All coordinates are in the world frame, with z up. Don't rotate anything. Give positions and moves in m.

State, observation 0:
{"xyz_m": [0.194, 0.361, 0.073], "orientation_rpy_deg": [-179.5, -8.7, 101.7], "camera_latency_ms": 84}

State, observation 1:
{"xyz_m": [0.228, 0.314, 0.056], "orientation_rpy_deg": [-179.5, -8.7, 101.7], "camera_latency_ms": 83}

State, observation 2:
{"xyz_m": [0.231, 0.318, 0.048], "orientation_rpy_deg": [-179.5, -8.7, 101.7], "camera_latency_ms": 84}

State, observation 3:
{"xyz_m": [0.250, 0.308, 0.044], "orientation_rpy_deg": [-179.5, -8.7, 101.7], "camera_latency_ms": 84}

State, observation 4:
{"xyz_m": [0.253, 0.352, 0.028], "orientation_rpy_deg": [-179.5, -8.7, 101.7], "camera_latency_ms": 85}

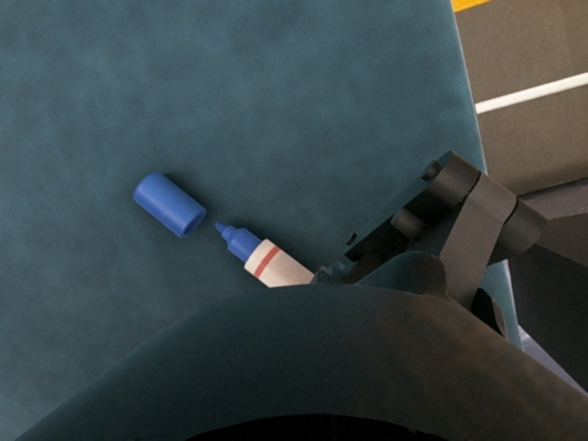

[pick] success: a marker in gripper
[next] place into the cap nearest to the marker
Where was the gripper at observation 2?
[0.231, 0.318, 0.048]

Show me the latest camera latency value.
85 ms
